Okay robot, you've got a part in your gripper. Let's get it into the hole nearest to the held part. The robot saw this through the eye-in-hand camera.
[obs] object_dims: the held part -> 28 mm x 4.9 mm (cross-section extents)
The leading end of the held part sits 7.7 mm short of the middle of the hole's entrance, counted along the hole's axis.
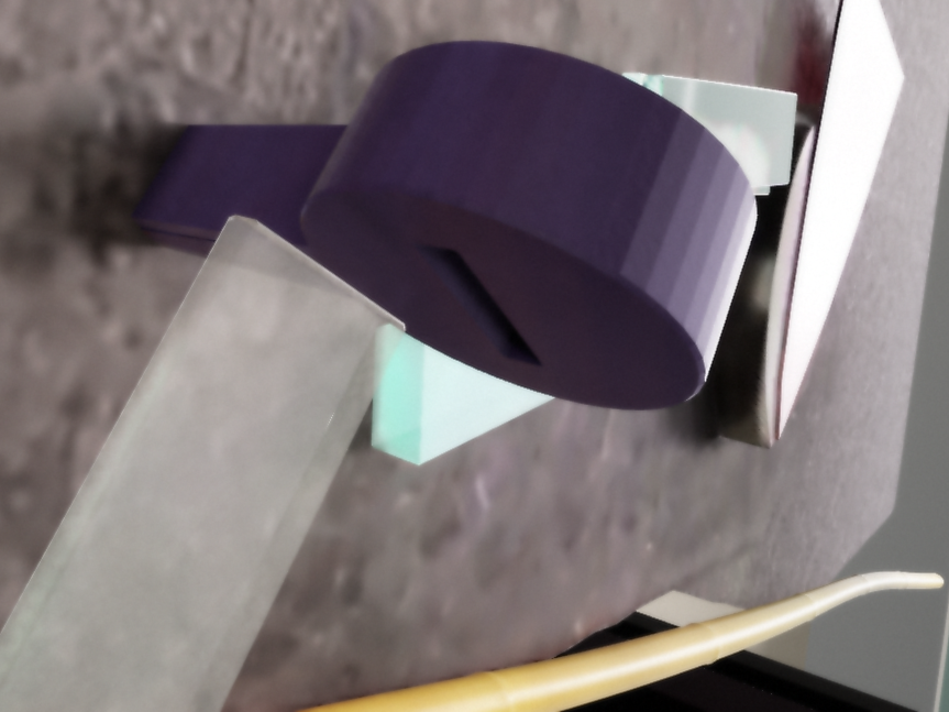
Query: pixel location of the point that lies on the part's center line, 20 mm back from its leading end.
[244, 427]
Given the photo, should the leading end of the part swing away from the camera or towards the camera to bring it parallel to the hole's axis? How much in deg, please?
9 deg away
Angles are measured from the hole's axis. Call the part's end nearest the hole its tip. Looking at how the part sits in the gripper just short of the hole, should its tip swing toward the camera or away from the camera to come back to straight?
Its tip should swing 9° away from the camera.
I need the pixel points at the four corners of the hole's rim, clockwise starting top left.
[411, 242], [456, 250], [544, 367], [503, 356]
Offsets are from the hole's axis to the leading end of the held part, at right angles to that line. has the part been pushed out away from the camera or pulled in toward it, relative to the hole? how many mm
pulled in toward the camera, 8.7 mm
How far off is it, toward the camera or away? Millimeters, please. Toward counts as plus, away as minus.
+8.7 mm
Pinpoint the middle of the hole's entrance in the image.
[482, 308]
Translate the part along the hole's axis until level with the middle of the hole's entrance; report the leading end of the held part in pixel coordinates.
[352, 218]
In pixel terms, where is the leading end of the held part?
[324, 272]
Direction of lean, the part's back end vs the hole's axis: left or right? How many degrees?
1 deg left
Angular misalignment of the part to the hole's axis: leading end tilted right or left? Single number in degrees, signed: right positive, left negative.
1
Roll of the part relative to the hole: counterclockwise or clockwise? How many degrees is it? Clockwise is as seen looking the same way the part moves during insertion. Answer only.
9 deg counterclockwise
